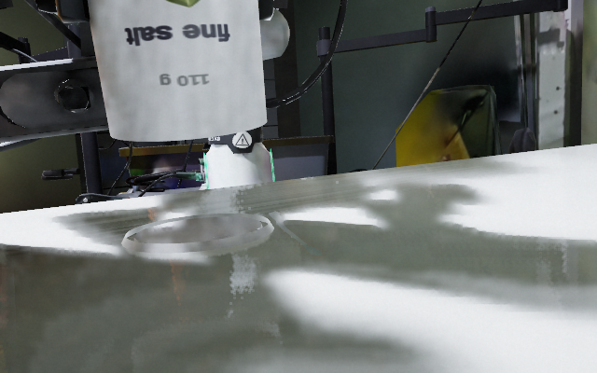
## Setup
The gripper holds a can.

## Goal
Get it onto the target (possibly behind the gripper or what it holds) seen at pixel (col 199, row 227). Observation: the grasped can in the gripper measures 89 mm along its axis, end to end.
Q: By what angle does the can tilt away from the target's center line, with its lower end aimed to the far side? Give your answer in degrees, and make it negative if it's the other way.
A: 10.3
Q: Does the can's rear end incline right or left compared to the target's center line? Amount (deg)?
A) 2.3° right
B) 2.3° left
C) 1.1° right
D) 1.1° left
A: B
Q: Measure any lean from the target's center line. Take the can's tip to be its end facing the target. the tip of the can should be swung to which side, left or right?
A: left
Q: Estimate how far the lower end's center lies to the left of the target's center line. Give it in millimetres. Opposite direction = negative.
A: -0.1
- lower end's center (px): (191, 126)
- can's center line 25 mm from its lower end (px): (178, 26)
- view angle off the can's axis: 81.7°
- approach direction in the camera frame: [0.06, 0.99, 0.12]
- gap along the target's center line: 27.5 mm
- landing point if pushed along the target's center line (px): (200, 227)
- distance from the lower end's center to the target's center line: 0.5 mm
